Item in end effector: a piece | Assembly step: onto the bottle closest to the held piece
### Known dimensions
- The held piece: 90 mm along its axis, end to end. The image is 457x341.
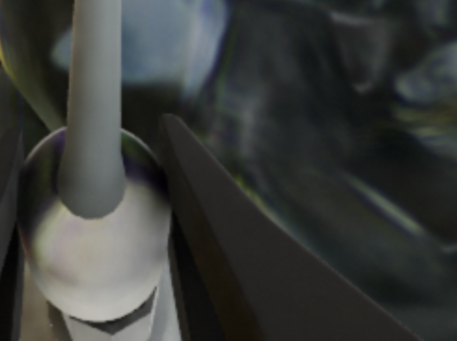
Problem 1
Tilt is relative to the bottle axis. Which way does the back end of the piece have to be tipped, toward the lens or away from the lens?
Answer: Away from the lens
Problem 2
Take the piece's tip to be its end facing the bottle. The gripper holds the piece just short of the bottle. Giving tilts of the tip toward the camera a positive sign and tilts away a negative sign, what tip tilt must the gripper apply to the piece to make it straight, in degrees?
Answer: +3°
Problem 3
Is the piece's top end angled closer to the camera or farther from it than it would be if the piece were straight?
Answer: It's angled closer to the camera.
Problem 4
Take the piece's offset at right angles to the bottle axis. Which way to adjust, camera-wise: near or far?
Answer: Near.
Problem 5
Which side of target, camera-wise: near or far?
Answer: Far.
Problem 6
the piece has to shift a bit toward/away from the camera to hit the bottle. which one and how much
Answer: toward, 2.5 mm
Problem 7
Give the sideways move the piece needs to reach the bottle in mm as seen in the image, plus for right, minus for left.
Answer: +1.8 mm
